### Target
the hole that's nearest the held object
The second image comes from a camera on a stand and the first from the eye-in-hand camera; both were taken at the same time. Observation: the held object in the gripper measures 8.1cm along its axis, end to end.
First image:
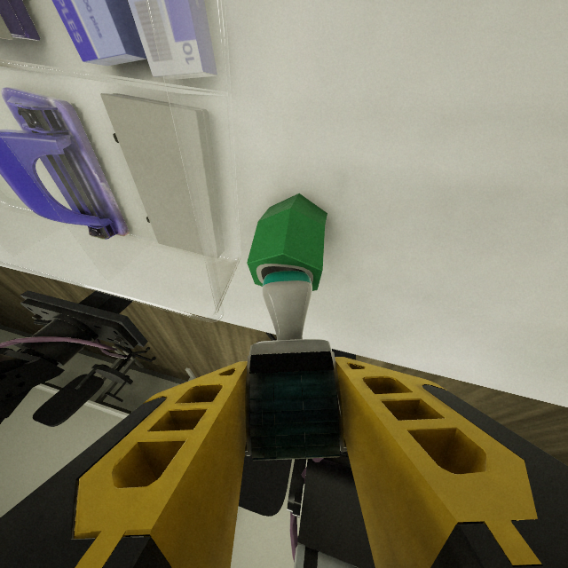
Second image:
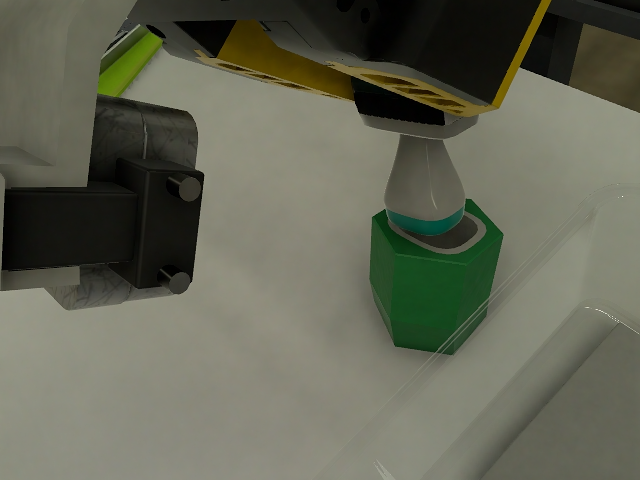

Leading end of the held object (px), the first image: x=286, y=277
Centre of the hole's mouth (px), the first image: x=284, y=278
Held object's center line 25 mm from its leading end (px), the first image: x=288, y=318
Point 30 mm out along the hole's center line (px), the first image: x=277, y=326
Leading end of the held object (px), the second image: x=425, y=223
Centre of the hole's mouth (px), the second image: x=436, y=224
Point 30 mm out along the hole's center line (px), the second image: x=445, y=153
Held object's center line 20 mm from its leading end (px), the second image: x=422, y=174
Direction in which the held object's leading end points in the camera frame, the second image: [0.15, 0.85, 0.50]
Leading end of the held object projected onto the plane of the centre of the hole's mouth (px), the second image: x=424, y=228
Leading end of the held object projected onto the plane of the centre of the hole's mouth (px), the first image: x=286, y=274

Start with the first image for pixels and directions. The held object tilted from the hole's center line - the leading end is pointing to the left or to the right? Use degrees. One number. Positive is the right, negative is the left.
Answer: -10

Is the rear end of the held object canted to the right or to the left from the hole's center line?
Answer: Right

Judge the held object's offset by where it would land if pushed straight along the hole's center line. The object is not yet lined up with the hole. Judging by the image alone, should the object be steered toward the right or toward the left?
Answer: Toward the left

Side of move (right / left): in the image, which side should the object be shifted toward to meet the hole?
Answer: Left

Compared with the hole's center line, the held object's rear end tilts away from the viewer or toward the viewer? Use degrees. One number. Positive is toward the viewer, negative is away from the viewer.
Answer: 1

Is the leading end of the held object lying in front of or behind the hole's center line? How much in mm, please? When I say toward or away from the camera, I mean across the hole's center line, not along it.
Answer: In front, 5.3 mm

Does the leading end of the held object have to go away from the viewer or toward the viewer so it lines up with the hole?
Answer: Away
